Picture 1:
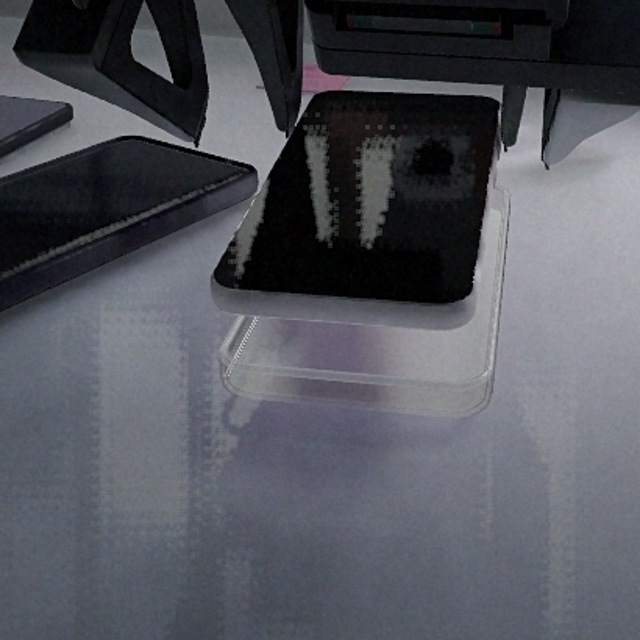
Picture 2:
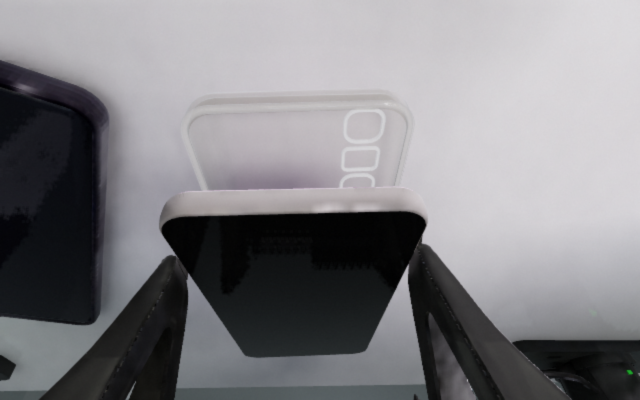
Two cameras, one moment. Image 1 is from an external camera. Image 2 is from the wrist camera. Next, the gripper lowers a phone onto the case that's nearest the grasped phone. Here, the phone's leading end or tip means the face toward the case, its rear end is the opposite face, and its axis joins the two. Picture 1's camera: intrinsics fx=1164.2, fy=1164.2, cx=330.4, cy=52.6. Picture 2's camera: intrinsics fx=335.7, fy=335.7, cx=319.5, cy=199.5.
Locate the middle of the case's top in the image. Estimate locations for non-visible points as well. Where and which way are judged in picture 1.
x=386, y=256
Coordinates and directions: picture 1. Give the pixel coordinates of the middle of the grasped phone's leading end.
x=378, y=201
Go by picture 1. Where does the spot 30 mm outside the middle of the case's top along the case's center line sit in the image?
x=386, y=168
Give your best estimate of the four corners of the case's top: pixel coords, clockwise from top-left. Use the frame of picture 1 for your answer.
x=316, y=169, x=512, y=181, x=493, y=389, x=206, y=363
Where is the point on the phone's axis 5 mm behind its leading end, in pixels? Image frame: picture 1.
x=378, y=186
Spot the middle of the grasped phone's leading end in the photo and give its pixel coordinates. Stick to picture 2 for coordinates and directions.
x=302, y=293
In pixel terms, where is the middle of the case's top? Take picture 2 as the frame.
x=305, y=248
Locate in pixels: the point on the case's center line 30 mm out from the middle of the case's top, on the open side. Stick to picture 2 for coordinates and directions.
x=307, y=311
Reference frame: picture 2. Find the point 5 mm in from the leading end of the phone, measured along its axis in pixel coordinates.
x=302, y=305
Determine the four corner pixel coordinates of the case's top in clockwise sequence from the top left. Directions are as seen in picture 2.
x=167, y=108, x=423, y=100, x=369, y=313, x=249, y=319
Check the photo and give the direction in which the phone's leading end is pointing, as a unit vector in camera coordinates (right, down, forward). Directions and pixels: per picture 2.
[-0.04, -0.79, 0.61]
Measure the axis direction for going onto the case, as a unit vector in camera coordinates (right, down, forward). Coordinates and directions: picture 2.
[-0.05, -0.74, 0.67]
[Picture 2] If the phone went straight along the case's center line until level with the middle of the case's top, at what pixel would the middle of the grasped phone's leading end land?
x=301, y=253
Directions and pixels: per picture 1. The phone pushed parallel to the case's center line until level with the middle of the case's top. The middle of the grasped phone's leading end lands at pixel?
x=378, y=261
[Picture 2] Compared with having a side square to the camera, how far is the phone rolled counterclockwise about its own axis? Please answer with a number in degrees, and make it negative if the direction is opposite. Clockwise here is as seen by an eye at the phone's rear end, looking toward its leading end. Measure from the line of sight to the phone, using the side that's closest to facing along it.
1
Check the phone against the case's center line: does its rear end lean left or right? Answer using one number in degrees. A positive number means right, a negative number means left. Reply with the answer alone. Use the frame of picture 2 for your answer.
-1
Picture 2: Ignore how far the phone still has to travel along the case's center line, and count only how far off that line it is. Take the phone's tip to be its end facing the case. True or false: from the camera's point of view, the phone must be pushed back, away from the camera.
False
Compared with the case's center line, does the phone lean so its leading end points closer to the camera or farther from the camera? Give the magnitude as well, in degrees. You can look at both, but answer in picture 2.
Closer, 5°
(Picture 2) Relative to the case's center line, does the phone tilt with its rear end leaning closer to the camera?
No
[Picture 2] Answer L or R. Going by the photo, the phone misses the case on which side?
L
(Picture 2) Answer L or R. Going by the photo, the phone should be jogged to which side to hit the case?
R
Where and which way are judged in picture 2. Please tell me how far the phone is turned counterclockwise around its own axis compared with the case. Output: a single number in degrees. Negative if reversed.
-1
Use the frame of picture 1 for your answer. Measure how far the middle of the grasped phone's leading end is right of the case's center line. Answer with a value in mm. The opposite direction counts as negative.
-2.6
